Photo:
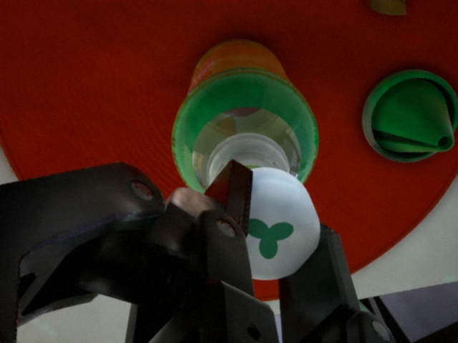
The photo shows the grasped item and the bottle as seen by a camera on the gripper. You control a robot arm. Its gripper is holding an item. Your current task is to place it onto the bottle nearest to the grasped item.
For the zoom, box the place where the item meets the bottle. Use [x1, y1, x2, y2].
[130, 110, 320, 300]
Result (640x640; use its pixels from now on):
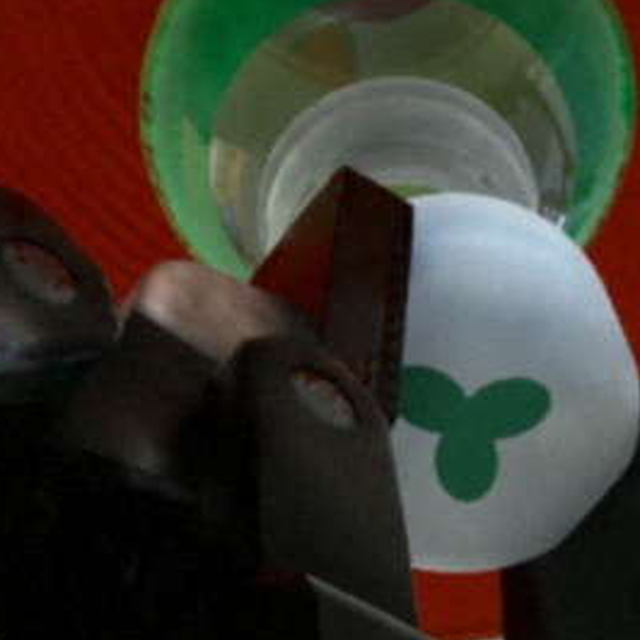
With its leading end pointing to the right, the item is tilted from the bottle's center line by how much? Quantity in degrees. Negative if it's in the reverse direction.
-1
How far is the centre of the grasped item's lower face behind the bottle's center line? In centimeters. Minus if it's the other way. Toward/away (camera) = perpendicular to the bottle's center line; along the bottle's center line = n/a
-0.21
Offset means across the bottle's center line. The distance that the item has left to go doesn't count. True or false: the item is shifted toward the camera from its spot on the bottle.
True
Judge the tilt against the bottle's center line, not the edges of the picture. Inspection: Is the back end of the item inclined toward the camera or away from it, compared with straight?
The back end is inclined 2° toward the camera.
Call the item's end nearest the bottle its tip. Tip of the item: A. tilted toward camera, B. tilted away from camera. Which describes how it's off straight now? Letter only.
B
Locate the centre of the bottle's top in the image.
(405,277)
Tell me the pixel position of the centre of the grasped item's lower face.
(449,344)
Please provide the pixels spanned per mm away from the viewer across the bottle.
8.6
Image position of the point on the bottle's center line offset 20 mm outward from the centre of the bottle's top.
(414,360)
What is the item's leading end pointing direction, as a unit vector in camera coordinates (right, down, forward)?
[-0.01, -0.33, 0.95]
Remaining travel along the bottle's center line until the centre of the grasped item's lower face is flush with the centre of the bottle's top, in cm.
2.16 cm
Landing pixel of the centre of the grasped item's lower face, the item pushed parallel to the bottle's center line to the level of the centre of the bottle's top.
(435,255)
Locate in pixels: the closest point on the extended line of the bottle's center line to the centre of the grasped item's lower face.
(415,368)
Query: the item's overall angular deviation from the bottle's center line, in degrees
2
